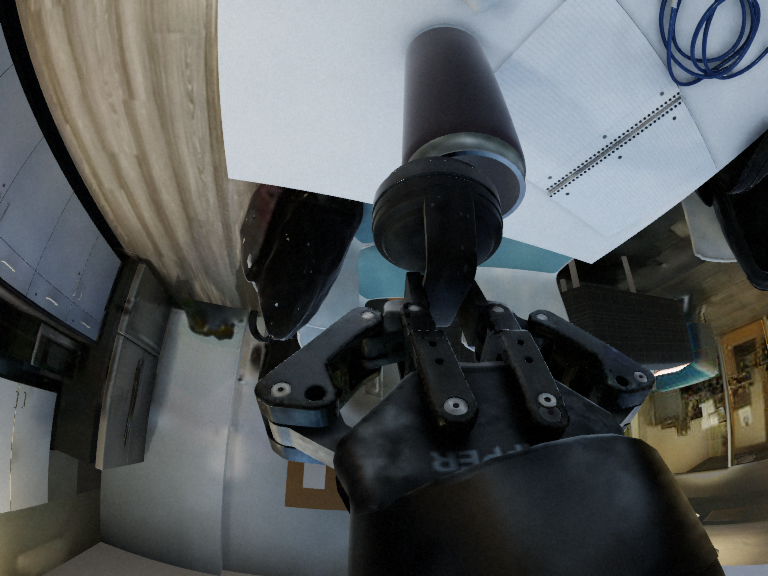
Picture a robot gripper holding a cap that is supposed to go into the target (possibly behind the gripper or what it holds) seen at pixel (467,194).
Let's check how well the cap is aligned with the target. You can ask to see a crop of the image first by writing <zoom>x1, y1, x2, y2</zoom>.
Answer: <zoom>300, 50, 580, 330</zoom>
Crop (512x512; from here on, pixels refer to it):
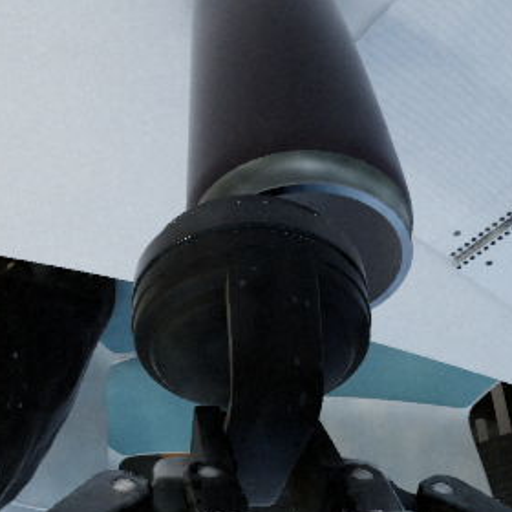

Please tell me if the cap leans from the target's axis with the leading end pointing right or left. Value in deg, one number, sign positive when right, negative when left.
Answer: -1

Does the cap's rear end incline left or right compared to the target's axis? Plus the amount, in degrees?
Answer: 1 degree right

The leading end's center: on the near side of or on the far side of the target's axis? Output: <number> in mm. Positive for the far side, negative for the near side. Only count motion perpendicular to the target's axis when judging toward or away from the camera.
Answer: -5.5

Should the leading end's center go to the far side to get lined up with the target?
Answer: Yes

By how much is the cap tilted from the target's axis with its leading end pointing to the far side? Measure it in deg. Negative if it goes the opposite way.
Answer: 4

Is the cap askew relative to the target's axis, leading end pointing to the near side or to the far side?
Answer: Far side

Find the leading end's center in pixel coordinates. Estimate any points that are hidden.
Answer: (249, 273)

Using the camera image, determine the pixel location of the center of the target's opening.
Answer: (305, 264)

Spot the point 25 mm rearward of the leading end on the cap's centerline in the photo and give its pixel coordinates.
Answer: (251, 330)

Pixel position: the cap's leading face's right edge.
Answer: (349, 267)

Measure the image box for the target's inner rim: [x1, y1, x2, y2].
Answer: [207, 192, 402, 322]

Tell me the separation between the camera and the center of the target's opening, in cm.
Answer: 21.8 cm

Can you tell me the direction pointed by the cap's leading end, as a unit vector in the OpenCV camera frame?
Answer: [0.06, -0.87, 0.48]

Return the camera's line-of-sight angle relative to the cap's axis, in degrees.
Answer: 46

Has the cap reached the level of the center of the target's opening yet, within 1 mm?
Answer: No

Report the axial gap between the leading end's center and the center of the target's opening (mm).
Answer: 7.1

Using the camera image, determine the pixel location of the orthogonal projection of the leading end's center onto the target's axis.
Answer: (307, 280)

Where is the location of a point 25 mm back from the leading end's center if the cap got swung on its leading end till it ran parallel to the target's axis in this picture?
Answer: (251, 333)

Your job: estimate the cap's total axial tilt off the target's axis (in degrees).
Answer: 4
